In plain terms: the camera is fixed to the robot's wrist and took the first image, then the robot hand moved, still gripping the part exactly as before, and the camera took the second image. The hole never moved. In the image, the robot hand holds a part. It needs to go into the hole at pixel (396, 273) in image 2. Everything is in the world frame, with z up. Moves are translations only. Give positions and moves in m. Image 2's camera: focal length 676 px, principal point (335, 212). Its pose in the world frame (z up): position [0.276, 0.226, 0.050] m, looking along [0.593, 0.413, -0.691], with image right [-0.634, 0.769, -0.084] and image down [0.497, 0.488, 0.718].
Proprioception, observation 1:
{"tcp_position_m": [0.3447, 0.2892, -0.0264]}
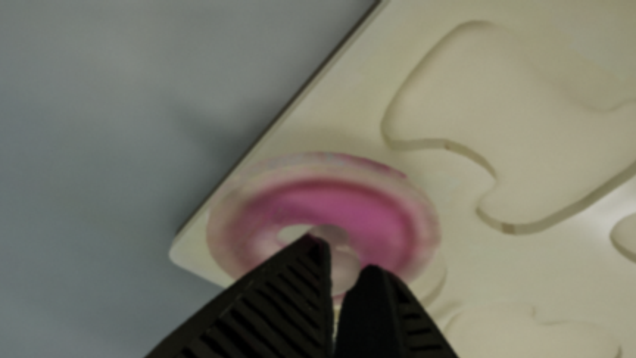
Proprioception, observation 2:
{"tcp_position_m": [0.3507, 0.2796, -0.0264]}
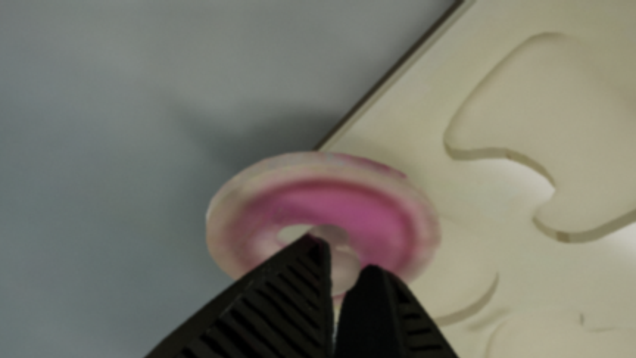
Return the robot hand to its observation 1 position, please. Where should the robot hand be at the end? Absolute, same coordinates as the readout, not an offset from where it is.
[0.3447, 0.2892, -0.0264]
